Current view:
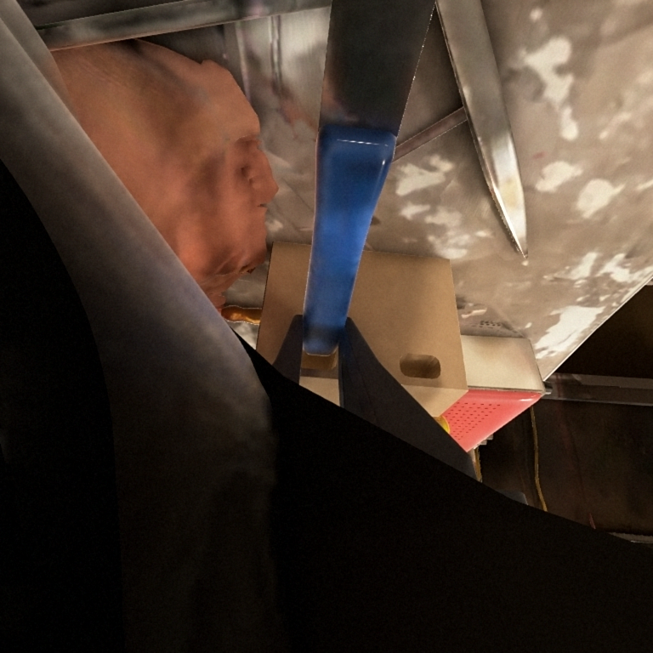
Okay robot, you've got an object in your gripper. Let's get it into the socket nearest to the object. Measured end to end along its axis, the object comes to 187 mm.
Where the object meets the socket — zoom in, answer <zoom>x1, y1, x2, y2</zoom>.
<zoom>250, 240, 400, 390</zoom>
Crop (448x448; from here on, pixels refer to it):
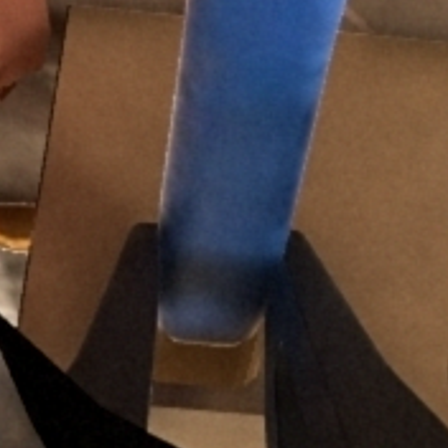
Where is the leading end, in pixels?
(204, 329)
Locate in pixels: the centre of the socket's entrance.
(197, 348)
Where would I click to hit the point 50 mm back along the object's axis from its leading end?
(244, 122)
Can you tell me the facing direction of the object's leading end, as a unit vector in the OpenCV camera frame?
[-0.10, 0.49, 0.86]
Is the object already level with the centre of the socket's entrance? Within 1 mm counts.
No
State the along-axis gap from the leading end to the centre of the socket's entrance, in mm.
2.8 mm
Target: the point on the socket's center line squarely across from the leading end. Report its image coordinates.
(199, 340)
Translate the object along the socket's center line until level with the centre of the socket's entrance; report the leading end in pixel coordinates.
(202, 338)
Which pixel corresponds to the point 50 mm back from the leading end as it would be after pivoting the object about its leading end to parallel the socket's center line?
(238, 122)
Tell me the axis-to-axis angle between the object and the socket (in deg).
1 deg
